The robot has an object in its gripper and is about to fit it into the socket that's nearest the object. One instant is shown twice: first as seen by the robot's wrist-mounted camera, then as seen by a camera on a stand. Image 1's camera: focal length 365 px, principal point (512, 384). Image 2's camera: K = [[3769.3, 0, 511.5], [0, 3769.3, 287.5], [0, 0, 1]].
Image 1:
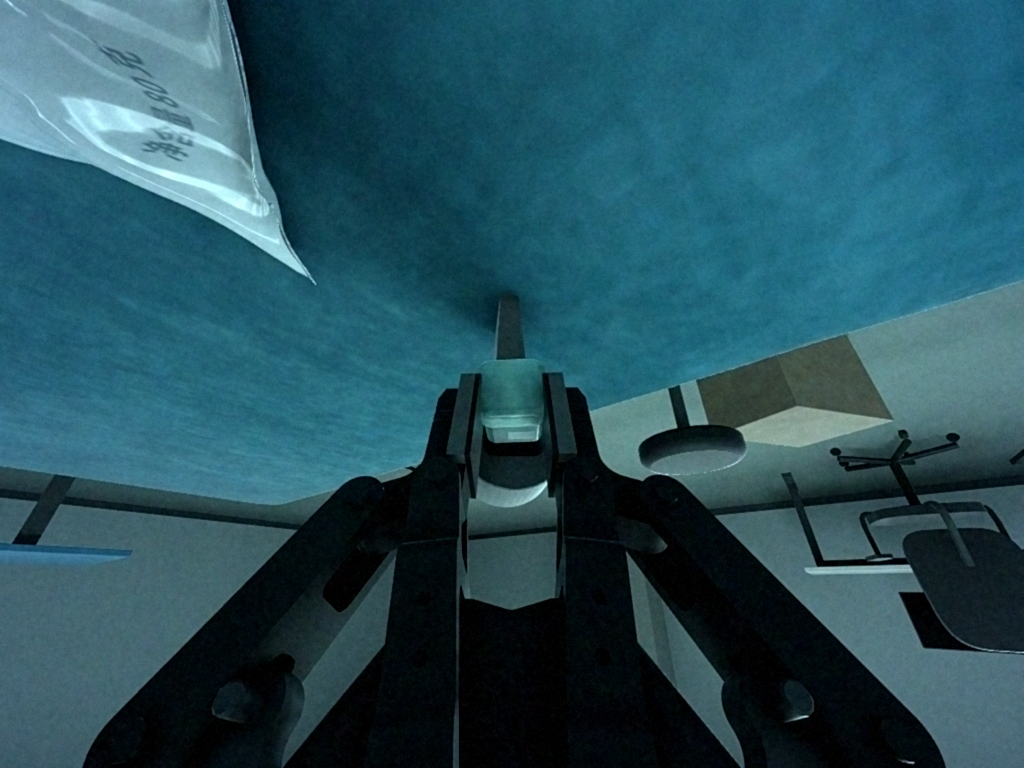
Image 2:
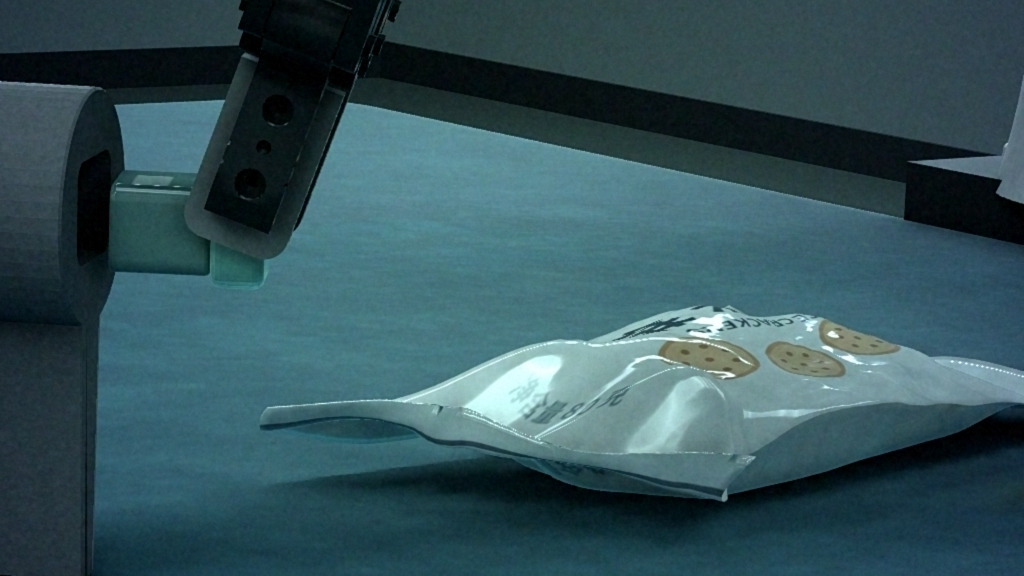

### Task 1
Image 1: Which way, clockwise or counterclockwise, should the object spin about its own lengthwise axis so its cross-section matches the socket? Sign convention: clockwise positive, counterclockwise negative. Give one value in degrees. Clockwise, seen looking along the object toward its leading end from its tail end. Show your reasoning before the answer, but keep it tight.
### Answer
Across its leading end, its midline runs from (487, 423) to (540, 421)
Matched to the socket, that would run from (487, 423) to (540, 421)
So it's rolled about 0°
So: 0
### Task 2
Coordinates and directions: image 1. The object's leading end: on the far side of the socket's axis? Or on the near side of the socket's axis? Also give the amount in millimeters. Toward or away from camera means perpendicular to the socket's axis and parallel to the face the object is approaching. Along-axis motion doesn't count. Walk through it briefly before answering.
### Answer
Image 1: leading end at (513, 422), socket at (513, 431)
Image 2: leading end at (114, 220), socket at (94, 207)
Let g be the gap along the axis, d the offset away from image 1's camera, and s the offset to the right in image 1
s ≈ -1.1 mm
In image 1 it looks 3.8 mm out along the axis: 0.39 g + 0.92 d + 0.01 s = 3.8
In image 2 it looks 4.4 mm out along the axis: 0.97 g - 0.03 d - 0.26 s = 4.4
Solving: g = 4.3 mm, d = 2.3 mm
So: far side, 2.3 mm
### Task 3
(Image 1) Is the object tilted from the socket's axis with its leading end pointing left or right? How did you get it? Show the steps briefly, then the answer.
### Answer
Leading end at (513, 422)
30 mm back along its center line: (511, 388)
If it were straight, that would be at (523, 388)
The difference has a component of 12.1 px left
At about 2.82 px/mm, that's 12.1 / 2.82 = 4.3 mm
Its tail end leans asin(4.3 / 30) = 8° that way, so its leading end points right
So: right
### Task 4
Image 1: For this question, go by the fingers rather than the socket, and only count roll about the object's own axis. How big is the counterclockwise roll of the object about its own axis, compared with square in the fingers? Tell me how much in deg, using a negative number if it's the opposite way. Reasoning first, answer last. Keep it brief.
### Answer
Across its leading end, its midline runs from (487, 423) to (540, 421)
Square in the fingers, that would run from (487, 422) to (540, 421)
So it's rolled about 2° counterclockwise
So: +2
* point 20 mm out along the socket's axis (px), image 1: (519, 412)
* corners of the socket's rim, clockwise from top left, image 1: (484, 408), (540, 409), (544, 456), (483, 455)
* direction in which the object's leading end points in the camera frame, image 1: [0.03, 0.50, 0.87]
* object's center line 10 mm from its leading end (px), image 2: (163, 222)
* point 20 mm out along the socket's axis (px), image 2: (188, 213)
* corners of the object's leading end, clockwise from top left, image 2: (122, 167), (120, 254), (107, 274), (109, 185)
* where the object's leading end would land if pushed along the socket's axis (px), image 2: (94, 218)
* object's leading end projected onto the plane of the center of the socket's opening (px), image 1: (512, 426)
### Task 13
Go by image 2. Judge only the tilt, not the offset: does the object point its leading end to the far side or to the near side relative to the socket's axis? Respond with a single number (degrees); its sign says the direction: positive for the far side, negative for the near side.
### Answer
-8
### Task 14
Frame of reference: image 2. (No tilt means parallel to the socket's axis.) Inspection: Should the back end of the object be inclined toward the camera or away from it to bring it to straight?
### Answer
The back end should be inclined 8° toward the camera.
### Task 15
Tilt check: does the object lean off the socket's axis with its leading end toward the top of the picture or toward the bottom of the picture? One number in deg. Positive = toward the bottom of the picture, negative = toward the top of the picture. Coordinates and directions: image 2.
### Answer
+1
